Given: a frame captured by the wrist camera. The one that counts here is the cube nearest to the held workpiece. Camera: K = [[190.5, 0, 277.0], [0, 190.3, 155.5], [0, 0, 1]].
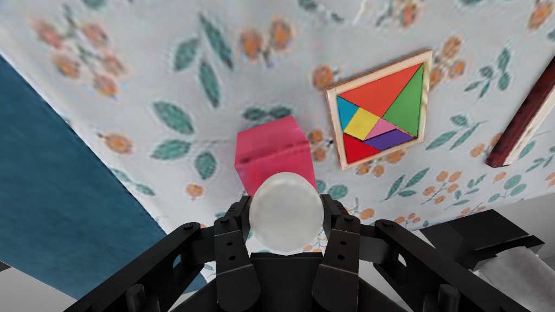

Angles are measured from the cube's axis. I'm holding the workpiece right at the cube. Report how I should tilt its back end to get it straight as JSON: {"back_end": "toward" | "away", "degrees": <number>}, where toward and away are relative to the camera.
{"back_end": "away", "degrees": 24}

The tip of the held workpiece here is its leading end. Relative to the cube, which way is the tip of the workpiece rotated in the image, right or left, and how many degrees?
Right, 6 degrees
